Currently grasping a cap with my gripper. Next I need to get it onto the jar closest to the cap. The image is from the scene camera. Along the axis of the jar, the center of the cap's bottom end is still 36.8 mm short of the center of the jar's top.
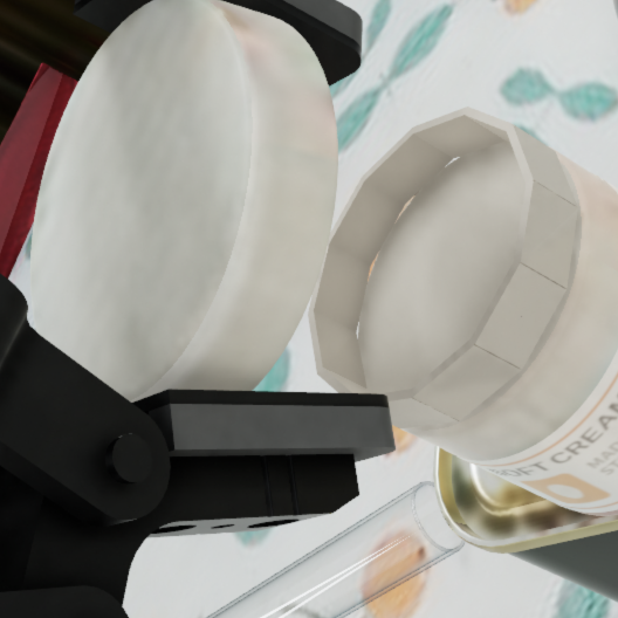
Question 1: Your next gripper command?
Tilt the cap's back end 11.8° up in the image and 6.6° away from the camera, pivoting on its leading end. Move the cap 9 mm up in the image and 8 mm away from the camera. Then push it straight on.

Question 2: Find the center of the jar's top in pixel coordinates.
(412, 251)

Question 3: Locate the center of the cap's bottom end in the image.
(210, 213)

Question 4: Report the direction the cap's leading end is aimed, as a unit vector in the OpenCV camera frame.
[0.80, 0.25, 0.54]

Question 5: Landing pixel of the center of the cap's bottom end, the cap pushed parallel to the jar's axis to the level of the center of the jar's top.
(412, 319)

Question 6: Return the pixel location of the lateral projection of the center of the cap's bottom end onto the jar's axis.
(218, 144)

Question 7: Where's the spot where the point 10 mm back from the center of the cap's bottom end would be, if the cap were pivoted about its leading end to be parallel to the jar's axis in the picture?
(148, 181)
